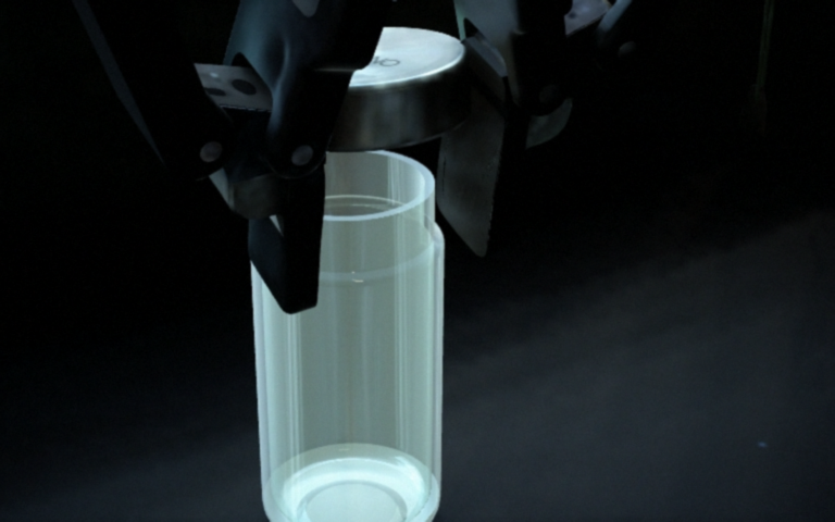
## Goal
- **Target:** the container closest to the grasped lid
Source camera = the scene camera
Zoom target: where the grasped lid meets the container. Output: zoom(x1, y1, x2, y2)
zoom(190, 0, 550, 360)
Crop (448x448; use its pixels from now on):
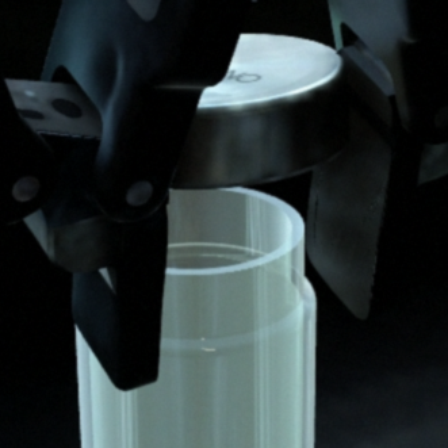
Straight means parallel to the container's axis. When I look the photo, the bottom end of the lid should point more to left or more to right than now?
left
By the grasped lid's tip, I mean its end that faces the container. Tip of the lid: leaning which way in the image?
Right
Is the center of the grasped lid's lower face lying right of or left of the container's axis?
right
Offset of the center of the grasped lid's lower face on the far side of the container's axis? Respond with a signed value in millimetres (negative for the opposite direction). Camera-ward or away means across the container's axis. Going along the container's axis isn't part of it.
-4.8
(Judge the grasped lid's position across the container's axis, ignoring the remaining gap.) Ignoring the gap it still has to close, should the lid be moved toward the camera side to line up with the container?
No
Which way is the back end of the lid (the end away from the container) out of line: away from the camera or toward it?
Away from the camera
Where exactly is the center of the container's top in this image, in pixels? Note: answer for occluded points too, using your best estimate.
[194, 226]
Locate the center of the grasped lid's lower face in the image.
[219, 146]
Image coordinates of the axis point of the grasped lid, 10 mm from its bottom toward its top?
[215, 88]
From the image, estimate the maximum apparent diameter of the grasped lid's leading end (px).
262 px
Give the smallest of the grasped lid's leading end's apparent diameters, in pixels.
82 px
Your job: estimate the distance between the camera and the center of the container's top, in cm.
34.6 cm
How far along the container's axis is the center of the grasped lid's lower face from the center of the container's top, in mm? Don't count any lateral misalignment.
16.9 mm
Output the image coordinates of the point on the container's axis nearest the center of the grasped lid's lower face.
[193, 135]
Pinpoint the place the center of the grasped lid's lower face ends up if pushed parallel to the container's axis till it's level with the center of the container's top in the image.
[219, 237]
